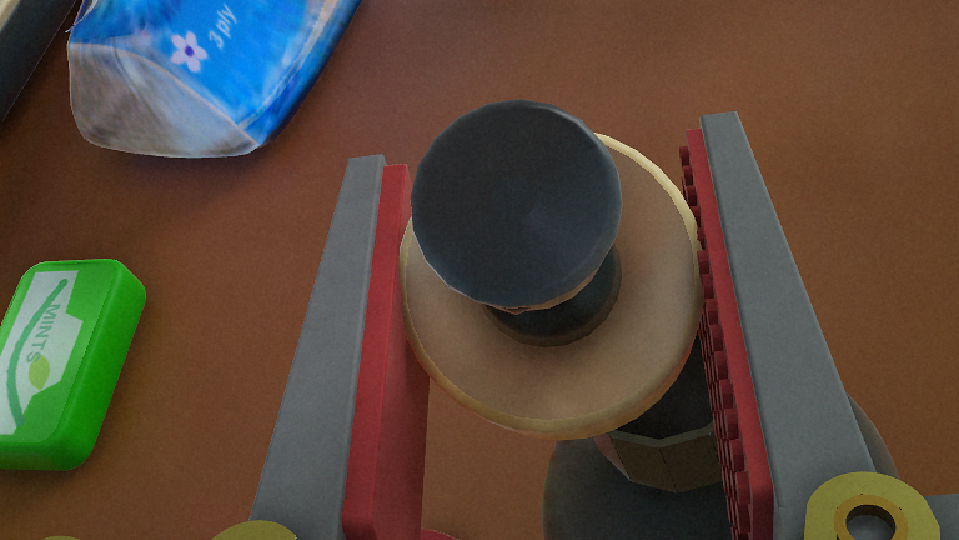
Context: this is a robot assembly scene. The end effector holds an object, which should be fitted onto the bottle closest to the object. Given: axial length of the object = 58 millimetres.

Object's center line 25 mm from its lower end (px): x=545, y=269
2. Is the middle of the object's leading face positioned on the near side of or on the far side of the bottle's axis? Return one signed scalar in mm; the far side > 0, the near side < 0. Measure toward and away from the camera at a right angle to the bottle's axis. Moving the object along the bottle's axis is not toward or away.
-7
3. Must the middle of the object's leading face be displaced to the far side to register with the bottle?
Yes
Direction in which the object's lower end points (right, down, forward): [0.14, 0.19, 0.97]
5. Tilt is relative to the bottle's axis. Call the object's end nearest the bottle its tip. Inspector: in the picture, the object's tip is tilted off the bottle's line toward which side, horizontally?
Left
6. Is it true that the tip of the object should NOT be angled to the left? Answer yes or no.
yes
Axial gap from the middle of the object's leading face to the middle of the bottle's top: 36 mm
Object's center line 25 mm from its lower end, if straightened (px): x=510, y=195
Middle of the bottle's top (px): x=660, y=358
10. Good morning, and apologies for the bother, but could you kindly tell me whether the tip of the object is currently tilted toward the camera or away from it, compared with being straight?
Away
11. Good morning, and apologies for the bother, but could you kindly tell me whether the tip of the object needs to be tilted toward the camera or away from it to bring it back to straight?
Toward
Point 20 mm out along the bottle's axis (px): x=637, y=295
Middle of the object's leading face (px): x=560, y=303
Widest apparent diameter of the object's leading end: 272 px
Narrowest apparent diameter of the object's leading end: 265 px
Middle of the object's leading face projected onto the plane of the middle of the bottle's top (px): x=614, y=417
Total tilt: 25°
